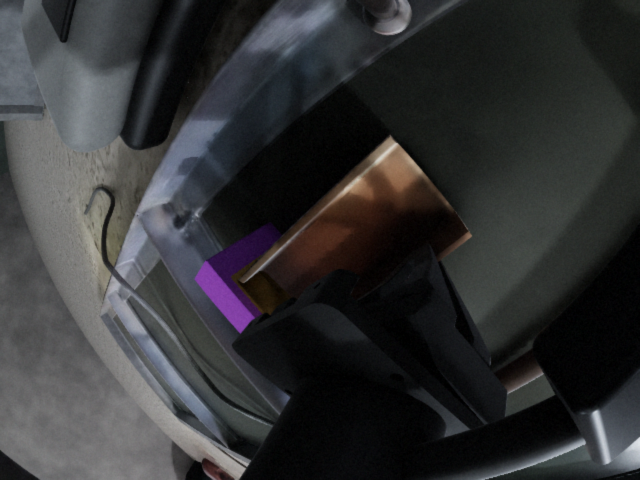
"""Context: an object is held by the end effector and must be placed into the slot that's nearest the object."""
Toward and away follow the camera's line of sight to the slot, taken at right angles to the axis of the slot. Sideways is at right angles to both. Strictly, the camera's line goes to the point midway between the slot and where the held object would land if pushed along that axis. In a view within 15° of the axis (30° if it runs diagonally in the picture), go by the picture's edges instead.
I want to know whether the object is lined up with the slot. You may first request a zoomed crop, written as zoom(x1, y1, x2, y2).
zoom(160, 60, 450, 350)
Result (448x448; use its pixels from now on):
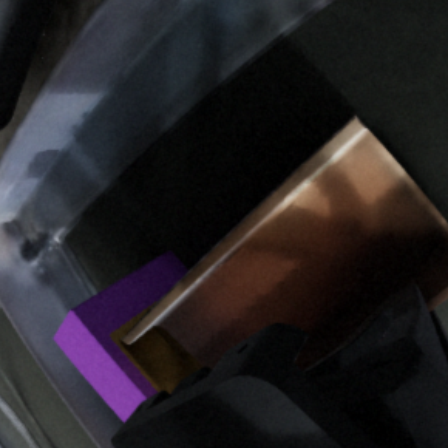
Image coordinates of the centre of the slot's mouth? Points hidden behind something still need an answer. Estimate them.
[186, 377]
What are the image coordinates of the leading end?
[189, 373]
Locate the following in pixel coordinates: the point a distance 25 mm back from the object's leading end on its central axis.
[225, 345]
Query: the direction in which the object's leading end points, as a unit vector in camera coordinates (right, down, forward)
[-0.68, 0.59, 0.43]
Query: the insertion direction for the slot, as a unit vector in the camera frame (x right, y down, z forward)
[-0.59, 0.53, 0.61]
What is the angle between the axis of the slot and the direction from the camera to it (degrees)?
38.5
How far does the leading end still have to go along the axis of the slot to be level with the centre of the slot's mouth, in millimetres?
10.1 mm
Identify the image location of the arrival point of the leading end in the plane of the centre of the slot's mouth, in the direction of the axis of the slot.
[179, 382]
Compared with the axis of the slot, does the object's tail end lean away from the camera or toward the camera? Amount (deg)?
12.4° away
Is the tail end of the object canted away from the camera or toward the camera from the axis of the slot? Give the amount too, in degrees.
12.4° away
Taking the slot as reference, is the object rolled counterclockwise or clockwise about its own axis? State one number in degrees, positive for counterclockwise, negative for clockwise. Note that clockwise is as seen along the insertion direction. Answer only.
+8.0
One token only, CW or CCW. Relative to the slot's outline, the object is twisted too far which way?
CCW
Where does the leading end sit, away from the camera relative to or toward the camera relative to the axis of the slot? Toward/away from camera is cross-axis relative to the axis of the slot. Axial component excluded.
Toward
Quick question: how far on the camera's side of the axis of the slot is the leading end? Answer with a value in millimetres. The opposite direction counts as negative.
+5.2
